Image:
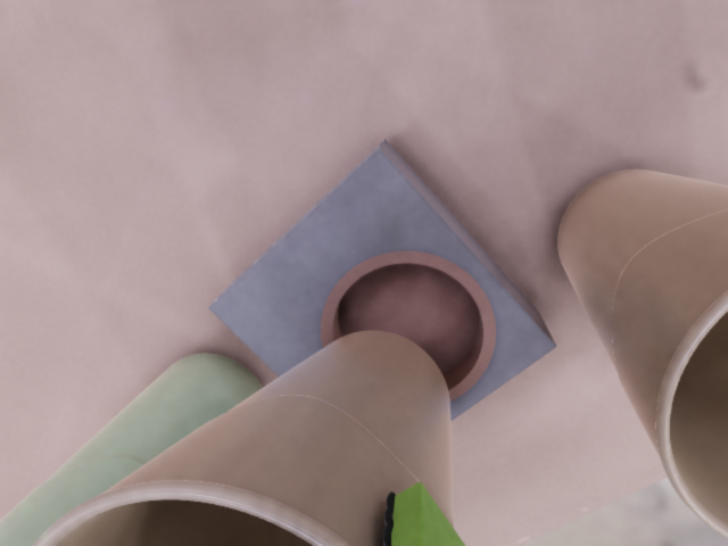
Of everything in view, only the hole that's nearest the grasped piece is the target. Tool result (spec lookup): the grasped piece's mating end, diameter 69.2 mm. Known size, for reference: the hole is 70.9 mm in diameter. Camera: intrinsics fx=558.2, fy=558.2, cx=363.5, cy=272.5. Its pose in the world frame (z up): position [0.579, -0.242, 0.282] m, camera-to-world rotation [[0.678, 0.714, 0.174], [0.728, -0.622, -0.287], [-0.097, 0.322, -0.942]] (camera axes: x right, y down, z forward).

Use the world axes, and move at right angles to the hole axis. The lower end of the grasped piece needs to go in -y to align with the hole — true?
No

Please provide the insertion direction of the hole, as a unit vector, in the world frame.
[0.00, 0.00, -1.00]

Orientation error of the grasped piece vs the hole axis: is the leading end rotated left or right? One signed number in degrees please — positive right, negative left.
+8

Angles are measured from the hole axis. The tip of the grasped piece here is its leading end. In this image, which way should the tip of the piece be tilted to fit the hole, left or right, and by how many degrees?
Left, 8 degrees

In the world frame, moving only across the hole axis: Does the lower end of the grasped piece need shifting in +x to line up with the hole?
No

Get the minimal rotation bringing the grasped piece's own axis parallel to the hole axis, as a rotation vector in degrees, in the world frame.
[2, 12, 0]

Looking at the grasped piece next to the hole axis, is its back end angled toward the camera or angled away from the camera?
Toward

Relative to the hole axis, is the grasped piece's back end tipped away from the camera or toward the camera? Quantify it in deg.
10° toward

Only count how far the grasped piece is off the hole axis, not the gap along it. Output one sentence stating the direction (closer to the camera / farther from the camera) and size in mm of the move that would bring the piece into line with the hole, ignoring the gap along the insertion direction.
Move it 25.1 mm closer to the camera.

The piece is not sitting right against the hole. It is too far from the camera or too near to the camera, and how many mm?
Too far from the camera, by 25.1 mm.

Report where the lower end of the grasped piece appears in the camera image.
(376, 400)

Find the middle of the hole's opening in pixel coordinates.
(407, 334)

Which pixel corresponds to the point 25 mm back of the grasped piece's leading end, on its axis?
(364, 422)

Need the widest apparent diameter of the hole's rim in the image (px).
151

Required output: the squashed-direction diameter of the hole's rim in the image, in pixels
136

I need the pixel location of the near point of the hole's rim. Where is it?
(414, 263)

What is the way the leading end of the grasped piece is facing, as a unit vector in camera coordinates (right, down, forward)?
[0.21, -0.14, 0.97]

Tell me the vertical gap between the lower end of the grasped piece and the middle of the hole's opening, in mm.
19.9

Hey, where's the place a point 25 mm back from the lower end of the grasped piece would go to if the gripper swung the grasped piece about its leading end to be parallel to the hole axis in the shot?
(371, 433)

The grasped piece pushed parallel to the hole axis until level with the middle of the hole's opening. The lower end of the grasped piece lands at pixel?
(379, 378)

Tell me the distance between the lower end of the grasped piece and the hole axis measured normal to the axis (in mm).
27.3
